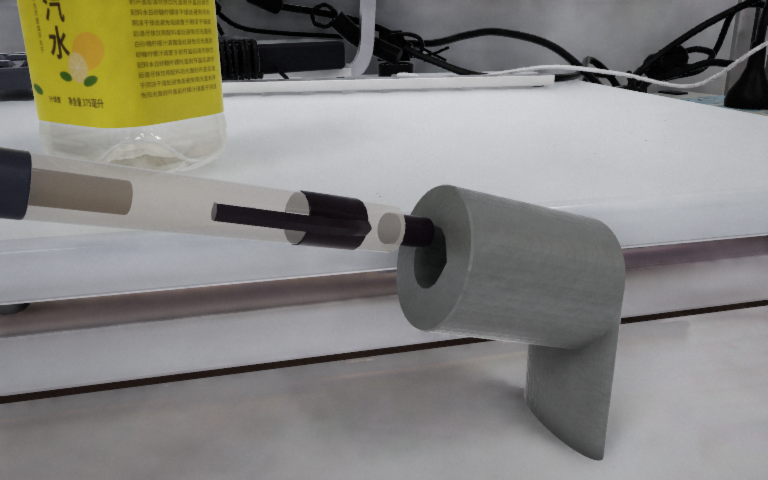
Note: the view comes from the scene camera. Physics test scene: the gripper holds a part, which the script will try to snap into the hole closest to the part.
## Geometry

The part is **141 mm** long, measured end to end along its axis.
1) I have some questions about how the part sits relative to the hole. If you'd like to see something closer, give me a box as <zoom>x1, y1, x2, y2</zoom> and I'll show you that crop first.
<zoom>290, 110, 530, 350</zoom>
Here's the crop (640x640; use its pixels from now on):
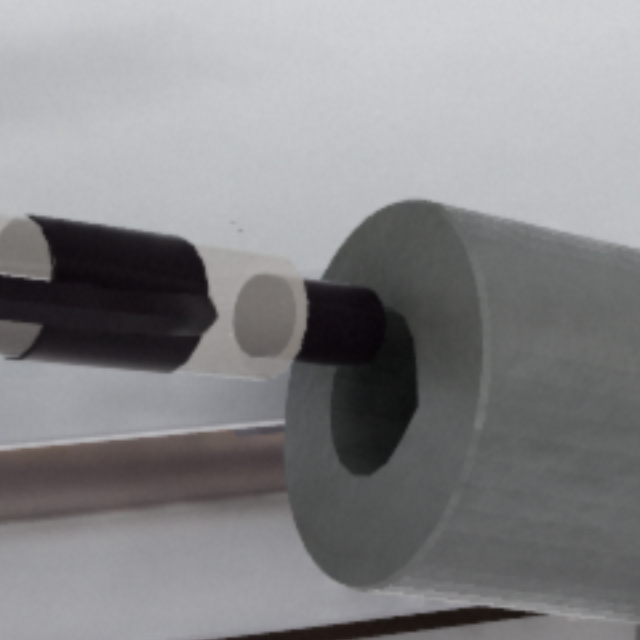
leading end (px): (361, 327)
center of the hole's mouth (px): (373, 392)
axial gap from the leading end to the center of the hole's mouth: 1.3 mm
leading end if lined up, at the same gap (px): (360, 389)
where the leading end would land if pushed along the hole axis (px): (373, 330)
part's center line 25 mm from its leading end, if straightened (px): (92, 276)
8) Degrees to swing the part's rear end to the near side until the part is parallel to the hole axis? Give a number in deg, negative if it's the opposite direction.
-11
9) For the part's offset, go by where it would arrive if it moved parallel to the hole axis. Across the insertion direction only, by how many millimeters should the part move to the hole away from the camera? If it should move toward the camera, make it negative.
-2.0 mm
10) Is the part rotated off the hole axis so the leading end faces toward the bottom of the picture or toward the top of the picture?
up
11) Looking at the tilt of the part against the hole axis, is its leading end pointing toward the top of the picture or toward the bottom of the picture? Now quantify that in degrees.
up, 3°
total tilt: 12°
